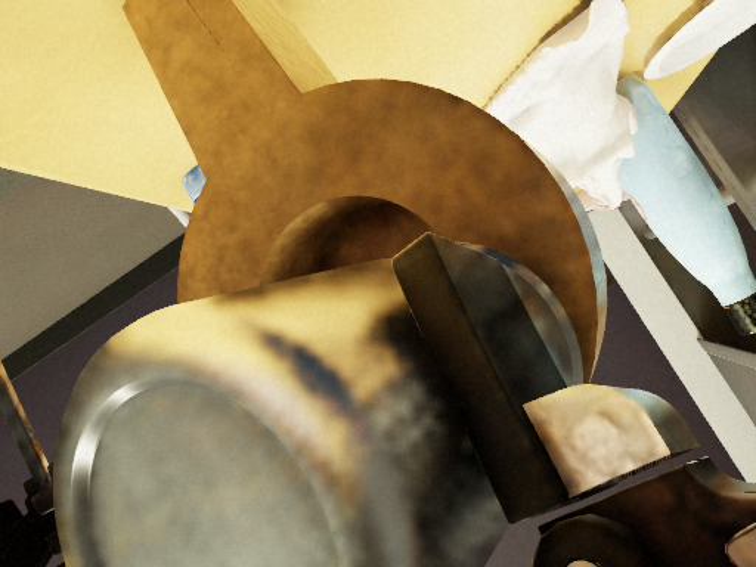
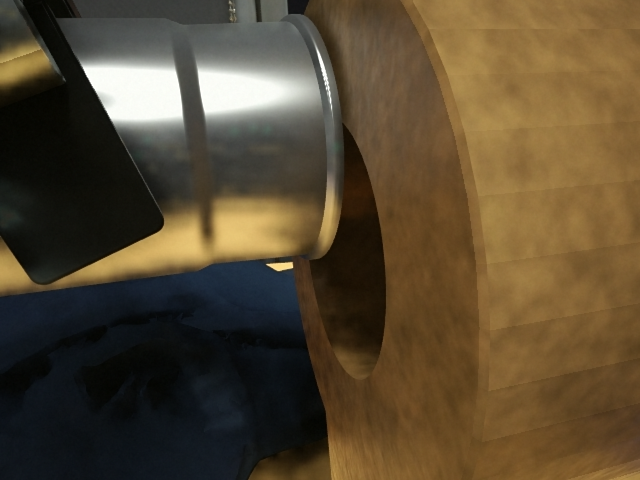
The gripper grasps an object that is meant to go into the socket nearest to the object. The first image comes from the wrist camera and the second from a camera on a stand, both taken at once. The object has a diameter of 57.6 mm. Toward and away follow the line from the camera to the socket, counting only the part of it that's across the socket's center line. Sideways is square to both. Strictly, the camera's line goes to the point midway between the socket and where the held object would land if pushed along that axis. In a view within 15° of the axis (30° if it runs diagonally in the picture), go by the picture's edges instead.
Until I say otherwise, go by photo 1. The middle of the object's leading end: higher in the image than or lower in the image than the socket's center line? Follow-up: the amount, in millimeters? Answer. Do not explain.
21.4 mm lower

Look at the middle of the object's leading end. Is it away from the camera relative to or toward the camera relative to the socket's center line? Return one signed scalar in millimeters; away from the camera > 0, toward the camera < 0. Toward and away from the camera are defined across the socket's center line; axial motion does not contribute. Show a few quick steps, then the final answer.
Photo 1: leading end at [452, 366], socket at [355, 313]
Photo 2: leading end at [299, 143], socket at [335, 248]
Let g be the gap along the axis, d the offset away from photo 1's camera, and s the offset downward in photo 1
s ≈ 21.4 mm
In photo 1 it looks -18.0 mm out along the axis: 0.45 g + 0.88 d - 0.14 s = -18.0
In photo 2 it looks 5.7 mm out along the axis: 0.96 g - 0.25 d - 0.1 s = 5.7
Solving: g = 3.3 mm, d = -18.7 mm
Final answer: -18.7

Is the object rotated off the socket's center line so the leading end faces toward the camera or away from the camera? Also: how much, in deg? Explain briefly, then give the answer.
If it were straight, the object would be seen about 20° from end-on
It's seen about 25° from end-on
Its back end leans 25 - 20 = 5° away from the camera, so its leading end points toward the camera
Final answer: 5° toward
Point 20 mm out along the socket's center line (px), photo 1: [316, 324]
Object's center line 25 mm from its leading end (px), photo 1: [408, 397]
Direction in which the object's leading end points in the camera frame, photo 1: [0.45, -0.11, 0.88]
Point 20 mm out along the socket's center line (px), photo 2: [247, 259]
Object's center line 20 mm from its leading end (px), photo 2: [217, 149]
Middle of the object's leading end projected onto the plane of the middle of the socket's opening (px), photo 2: [312, 142]
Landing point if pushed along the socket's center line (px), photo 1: [456, 363]

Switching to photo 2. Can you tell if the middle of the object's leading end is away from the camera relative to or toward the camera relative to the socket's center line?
Away
